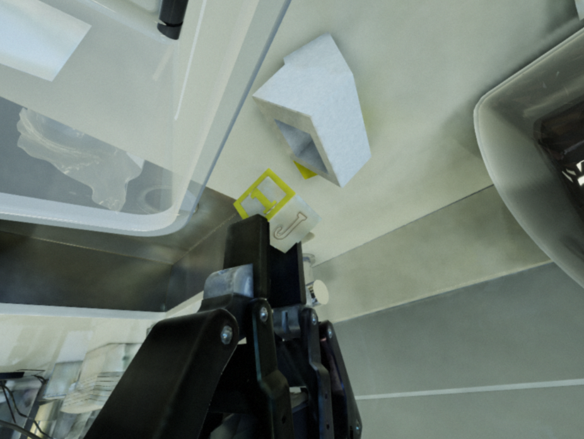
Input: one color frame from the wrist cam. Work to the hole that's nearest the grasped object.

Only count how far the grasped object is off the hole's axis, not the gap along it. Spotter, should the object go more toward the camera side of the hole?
No
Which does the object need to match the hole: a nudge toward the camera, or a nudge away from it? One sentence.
It needs a nudge away from the camera.
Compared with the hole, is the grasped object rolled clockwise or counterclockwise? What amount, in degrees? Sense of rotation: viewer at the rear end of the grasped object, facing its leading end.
Counterclockwise, 3.0°
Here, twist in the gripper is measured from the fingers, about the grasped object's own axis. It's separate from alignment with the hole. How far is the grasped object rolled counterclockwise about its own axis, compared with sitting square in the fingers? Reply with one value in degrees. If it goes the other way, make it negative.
2.6
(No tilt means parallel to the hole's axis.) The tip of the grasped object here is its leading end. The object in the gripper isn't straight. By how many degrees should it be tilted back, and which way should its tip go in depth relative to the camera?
8.6°, tip away from the camera
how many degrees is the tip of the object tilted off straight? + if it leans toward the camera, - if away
+8.6°
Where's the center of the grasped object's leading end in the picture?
(295,193)
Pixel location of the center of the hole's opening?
(301,147)
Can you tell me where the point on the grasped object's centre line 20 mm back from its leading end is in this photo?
(271,219)
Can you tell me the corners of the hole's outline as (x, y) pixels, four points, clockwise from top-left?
(272,117), (309,133), (329,175), (296,156)
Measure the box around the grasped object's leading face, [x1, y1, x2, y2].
[268, 167, 322, 219]
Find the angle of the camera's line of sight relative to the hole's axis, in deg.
71.8°
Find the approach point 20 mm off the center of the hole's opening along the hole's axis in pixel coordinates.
(279,169)
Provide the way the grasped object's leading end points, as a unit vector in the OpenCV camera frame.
[0.69, -0.72, -0.03]
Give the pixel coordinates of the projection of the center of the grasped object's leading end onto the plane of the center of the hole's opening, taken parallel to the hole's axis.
(325,162)
